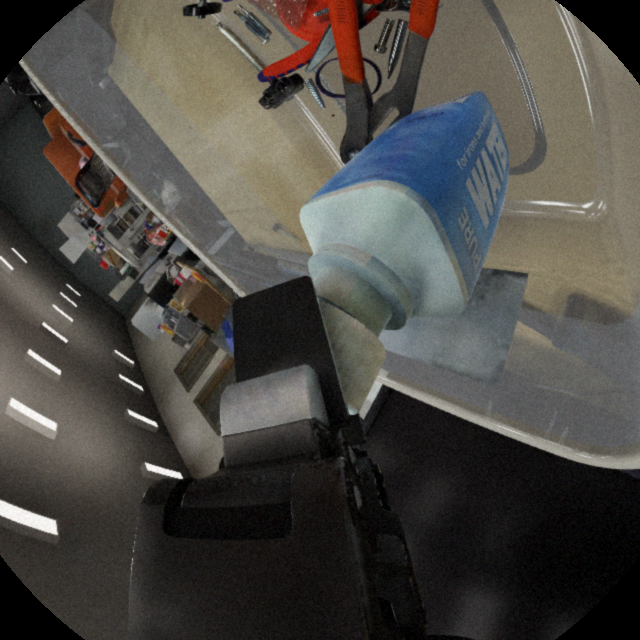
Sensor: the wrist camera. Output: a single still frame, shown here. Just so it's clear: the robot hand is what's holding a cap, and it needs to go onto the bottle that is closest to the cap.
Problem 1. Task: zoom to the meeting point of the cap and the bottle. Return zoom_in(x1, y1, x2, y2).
zoom_in(230, 220, 390, 380)
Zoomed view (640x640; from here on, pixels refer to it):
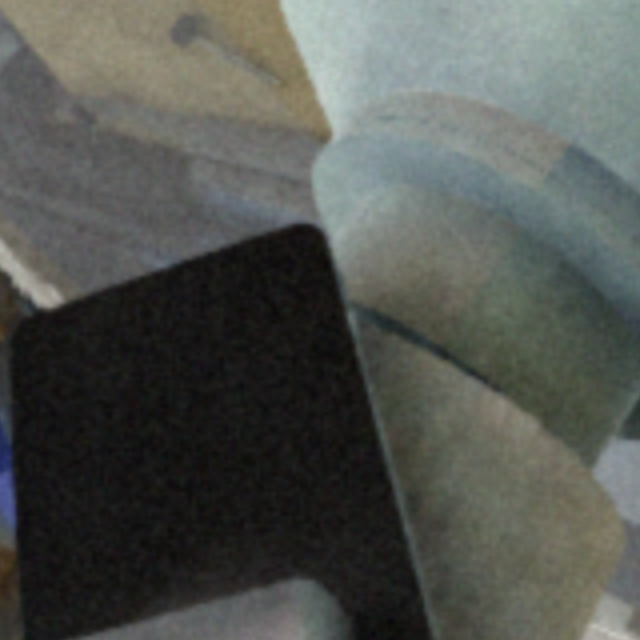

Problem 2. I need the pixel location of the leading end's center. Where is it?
(393, 442)

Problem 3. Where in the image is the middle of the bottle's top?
(425, 406)

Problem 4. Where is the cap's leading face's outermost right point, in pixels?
(608, 563)

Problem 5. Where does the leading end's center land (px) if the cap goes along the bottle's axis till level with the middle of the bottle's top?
(417, 408)

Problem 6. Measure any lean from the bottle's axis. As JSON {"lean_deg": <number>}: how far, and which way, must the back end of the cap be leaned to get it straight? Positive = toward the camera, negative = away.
{"lean_deg": -4}

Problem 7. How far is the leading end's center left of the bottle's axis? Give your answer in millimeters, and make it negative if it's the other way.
0

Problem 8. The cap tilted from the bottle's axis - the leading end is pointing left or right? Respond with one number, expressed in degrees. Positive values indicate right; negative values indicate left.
-6

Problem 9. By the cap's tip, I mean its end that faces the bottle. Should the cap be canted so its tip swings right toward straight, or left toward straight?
Right

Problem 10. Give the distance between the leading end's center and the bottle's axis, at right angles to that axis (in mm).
2 mm
